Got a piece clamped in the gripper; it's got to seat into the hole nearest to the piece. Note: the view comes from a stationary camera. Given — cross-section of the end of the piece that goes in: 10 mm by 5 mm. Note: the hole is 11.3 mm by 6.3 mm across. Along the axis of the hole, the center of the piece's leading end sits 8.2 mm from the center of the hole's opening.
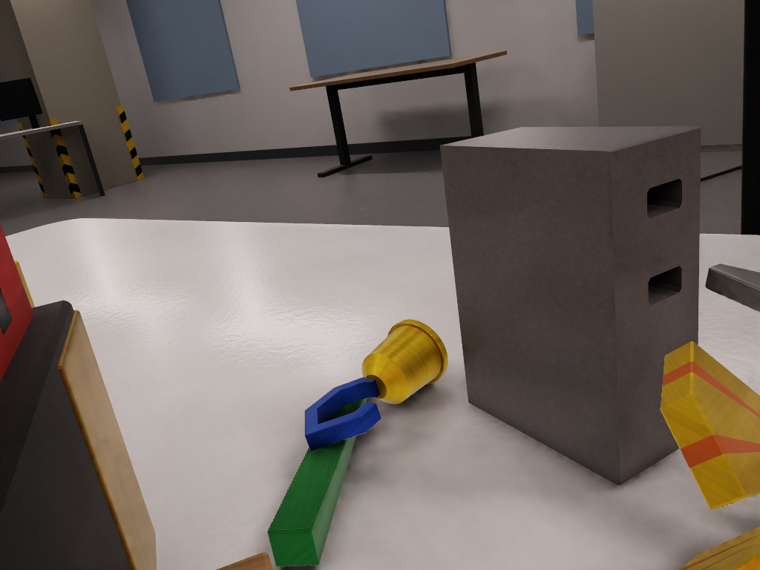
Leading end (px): (710, 275)
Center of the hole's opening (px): (665, 285)
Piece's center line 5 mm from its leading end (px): (734, 282)
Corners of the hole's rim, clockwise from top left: (648, 278), (681, 264), (681, 291), (648, 306)
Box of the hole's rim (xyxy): [648, 264, 681, 306]
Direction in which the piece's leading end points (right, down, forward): [-0.57, -0.31, 0.76]
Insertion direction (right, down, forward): [-0.52, -0.20, 0.83]
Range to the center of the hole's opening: 15.4 cm
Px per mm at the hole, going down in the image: 4.6
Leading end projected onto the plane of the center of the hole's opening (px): (675, 268)
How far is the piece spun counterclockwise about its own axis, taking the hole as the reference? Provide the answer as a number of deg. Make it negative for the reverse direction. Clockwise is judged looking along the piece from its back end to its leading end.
-6
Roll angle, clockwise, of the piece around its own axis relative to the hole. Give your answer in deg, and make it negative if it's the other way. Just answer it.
6
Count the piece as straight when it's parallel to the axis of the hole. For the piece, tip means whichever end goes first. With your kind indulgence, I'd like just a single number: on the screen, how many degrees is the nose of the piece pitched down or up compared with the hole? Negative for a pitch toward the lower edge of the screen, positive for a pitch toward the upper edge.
+6°
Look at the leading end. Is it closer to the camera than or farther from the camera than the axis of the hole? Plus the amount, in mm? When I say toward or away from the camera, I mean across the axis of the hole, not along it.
2 mm farther
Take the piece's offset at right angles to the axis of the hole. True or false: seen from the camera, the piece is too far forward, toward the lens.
False
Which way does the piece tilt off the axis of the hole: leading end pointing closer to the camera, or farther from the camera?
Closer
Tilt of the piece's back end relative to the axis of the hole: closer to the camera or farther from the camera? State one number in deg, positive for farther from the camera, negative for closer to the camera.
5
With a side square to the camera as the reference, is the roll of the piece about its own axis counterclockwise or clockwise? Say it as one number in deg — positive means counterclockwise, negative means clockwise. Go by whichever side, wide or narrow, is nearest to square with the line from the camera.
20
